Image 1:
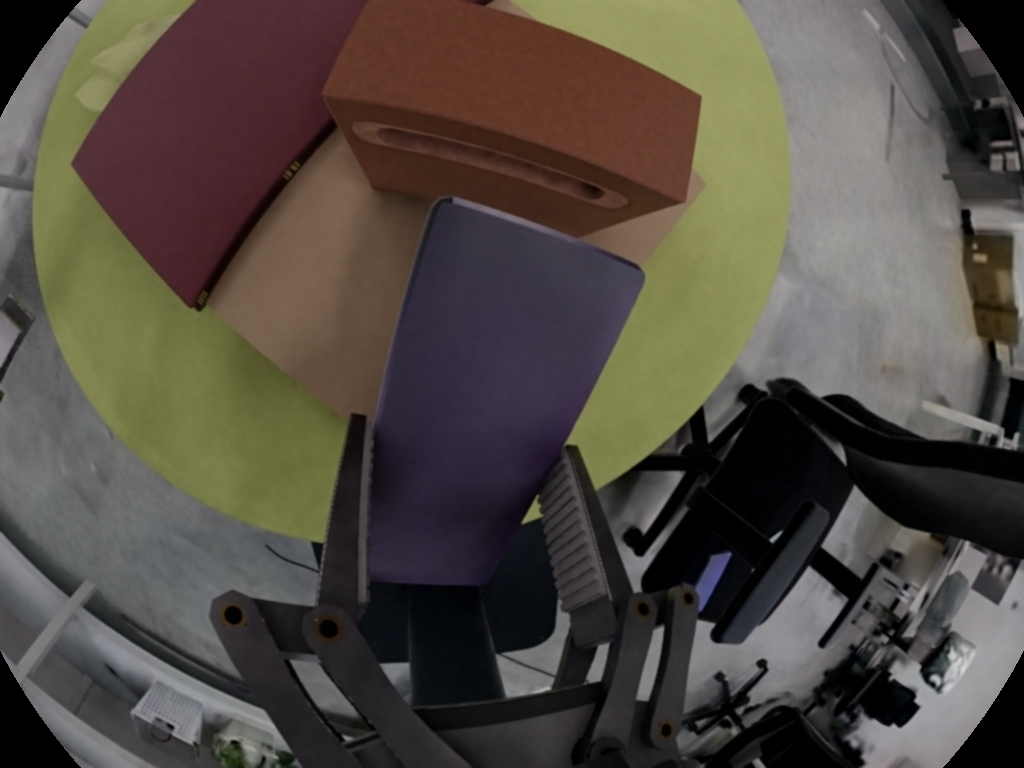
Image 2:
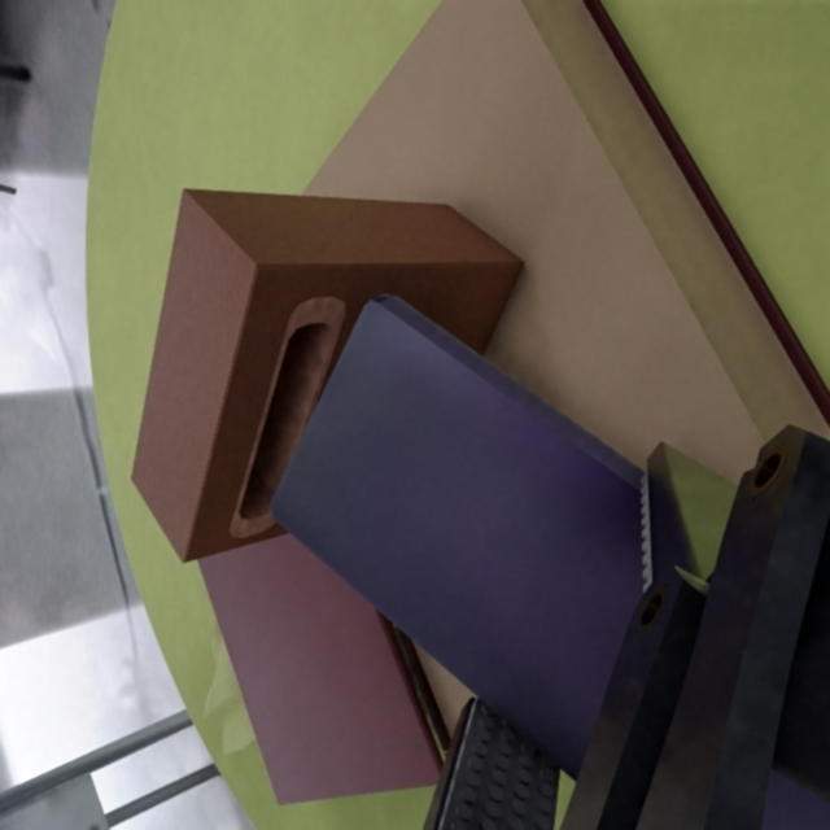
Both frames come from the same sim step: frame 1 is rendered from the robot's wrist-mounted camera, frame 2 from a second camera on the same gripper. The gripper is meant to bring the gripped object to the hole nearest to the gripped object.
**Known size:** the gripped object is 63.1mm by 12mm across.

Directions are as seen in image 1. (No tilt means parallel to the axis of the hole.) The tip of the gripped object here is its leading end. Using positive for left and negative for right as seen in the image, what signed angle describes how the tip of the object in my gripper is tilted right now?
-6°

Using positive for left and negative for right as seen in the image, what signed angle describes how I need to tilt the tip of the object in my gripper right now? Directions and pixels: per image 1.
6°

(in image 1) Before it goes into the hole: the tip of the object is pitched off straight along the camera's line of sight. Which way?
Toward the lens

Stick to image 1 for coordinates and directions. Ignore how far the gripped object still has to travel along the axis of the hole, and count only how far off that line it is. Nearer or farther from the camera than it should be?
nearer

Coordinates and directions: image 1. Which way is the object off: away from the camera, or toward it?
toward

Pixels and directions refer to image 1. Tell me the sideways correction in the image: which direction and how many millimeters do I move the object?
Left, 20.1 mm

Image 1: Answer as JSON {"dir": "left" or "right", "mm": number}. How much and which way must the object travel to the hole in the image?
{"dir": "left", "mm": 20.1}
